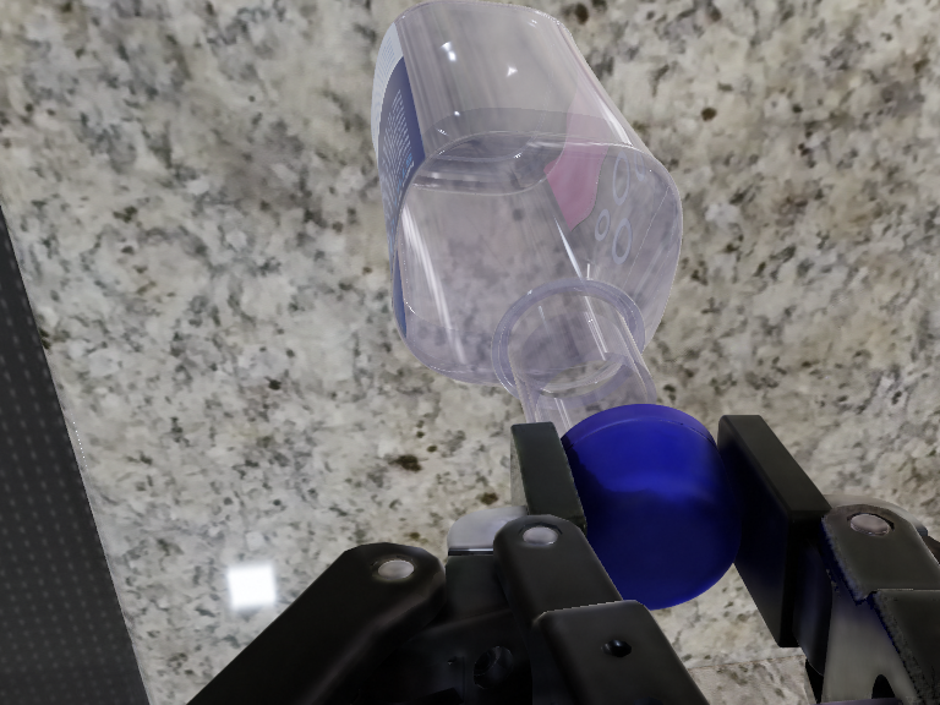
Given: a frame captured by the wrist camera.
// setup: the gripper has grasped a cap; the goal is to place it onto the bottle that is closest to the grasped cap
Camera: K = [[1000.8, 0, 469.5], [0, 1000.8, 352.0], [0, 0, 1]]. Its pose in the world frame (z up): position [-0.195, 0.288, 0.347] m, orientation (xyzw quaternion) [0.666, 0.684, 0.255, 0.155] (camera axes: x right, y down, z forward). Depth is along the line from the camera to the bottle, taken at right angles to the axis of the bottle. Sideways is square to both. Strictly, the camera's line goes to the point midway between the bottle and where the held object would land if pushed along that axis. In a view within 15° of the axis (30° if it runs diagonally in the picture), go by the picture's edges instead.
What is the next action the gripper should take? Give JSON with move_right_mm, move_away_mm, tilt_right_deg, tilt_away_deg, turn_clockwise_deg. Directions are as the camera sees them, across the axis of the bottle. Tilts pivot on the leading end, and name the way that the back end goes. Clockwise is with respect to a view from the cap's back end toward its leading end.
{"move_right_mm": -2.3, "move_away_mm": -0.4, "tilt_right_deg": 4, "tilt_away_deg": 1, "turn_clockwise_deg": 0}
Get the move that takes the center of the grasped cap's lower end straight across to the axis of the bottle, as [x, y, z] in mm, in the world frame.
[0.5, -2.3, 0.0]
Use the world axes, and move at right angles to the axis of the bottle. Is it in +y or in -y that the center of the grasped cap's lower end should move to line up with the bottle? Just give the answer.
-y
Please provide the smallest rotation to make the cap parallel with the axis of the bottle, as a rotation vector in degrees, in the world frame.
[-4, -1, 0]
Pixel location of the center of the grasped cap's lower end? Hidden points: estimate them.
(630, 472)
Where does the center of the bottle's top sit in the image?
(591, 407)
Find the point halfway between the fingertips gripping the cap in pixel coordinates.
(630, 470)
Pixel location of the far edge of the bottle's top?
(610, 454)
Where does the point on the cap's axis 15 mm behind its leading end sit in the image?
(647, 534)
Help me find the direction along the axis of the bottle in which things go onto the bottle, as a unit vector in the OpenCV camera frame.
[-0.13, -0.55, 0.82]
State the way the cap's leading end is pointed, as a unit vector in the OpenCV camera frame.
[-0.05, -0.57, 0.82]
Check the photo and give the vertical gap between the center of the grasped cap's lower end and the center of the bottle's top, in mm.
19.6
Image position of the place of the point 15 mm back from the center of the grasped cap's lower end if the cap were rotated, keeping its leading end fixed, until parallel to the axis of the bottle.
(654, 533)
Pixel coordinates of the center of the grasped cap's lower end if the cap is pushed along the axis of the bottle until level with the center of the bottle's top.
(603, 404)
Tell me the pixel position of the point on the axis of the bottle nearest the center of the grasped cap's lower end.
(617, 475)
